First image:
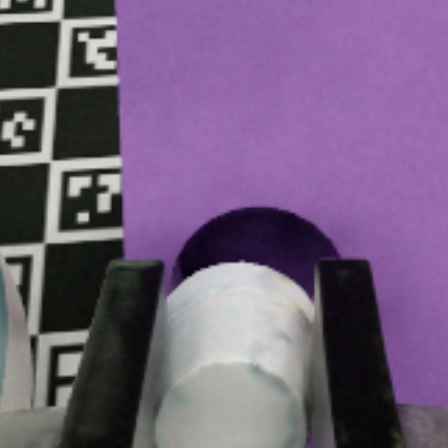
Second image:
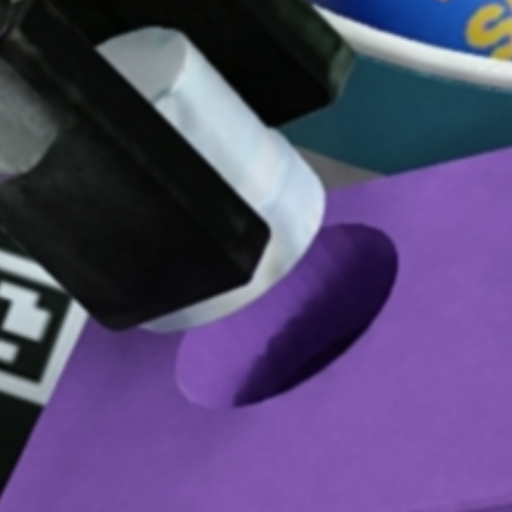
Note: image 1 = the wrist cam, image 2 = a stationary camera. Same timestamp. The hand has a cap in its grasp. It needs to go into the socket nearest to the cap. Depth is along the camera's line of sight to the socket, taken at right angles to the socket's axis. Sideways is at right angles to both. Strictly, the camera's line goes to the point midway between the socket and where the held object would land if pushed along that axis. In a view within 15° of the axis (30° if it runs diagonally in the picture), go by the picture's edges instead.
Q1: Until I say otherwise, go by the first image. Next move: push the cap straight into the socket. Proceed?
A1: Not yet. Swing the cap's tail end 3° away from the camera, pivoting on its leading end. Move the cap 2.6 mm right and 4.3 mm toward the camera. Then slide it straight in.
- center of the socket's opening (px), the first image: [258, 292]
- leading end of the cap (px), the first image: [237, 343]
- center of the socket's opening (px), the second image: [285, 314]
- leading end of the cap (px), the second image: [224, 250]
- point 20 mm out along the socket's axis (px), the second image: [185, 179]
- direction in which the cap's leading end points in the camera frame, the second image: [0.48, 0.69, 0.53]
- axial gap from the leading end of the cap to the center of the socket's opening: 7.9 mm
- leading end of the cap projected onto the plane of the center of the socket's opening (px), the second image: [263, 302]
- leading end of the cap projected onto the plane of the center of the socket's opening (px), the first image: [239, 318]

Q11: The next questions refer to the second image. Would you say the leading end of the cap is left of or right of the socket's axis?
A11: left

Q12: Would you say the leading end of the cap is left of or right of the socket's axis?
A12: left

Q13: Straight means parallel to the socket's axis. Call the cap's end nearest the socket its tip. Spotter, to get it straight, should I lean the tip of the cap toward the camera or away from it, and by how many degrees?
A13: Toward the camera, 2°
